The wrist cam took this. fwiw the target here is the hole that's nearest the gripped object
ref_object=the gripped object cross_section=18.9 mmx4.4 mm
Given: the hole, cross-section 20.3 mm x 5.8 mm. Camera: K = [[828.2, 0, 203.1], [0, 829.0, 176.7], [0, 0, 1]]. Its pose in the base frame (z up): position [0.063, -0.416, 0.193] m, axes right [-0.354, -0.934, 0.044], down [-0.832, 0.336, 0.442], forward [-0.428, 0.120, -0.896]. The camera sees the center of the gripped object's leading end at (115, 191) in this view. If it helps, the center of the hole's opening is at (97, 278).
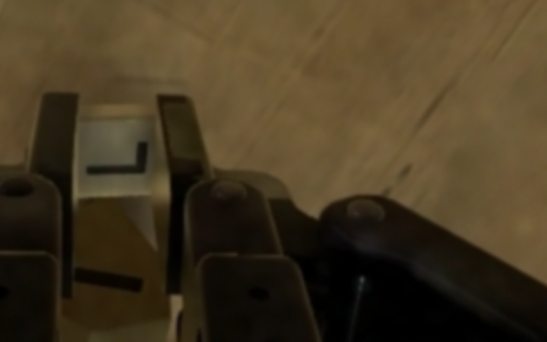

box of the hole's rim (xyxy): [48, 262, 143, 293]
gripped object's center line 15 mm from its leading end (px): (117, 128)
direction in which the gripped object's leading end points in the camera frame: [-0.09, 0.80, 0.59]
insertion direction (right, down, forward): [-0.23, 0.88, 0.42]
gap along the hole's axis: 24 mm
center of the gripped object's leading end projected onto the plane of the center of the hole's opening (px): (94, 290)
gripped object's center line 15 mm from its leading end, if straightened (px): (129, 123)
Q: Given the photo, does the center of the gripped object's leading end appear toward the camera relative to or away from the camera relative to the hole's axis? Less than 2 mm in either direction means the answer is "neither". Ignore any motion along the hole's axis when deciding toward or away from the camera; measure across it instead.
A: toward
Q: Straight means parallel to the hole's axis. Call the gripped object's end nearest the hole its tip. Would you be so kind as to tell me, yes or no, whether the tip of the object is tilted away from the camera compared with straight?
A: Yes
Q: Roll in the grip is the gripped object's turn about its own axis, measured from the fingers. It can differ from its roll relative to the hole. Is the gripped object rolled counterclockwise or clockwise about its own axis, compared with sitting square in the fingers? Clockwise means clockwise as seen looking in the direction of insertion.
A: counterclockwise
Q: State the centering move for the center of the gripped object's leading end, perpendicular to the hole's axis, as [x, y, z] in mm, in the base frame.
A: [-0.1, -0.2, -4.8]
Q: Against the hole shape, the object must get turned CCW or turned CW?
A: CW
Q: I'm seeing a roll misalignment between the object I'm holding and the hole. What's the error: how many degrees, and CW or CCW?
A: 10° CCW
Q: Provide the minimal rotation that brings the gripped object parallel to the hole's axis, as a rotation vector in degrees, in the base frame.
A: [6, 8, -8]
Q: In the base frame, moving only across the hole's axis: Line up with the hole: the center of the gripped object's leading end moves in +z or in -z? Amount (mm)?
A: -z, 5 mm
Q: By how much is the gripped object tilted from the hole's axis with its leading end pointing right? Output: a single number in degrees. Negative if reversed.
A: 8
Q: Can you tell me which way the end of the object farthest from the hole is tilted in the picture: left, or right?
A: Left
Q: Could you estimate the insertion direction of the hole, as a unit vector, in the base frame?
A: [-0.83, 0.56, 0.00]
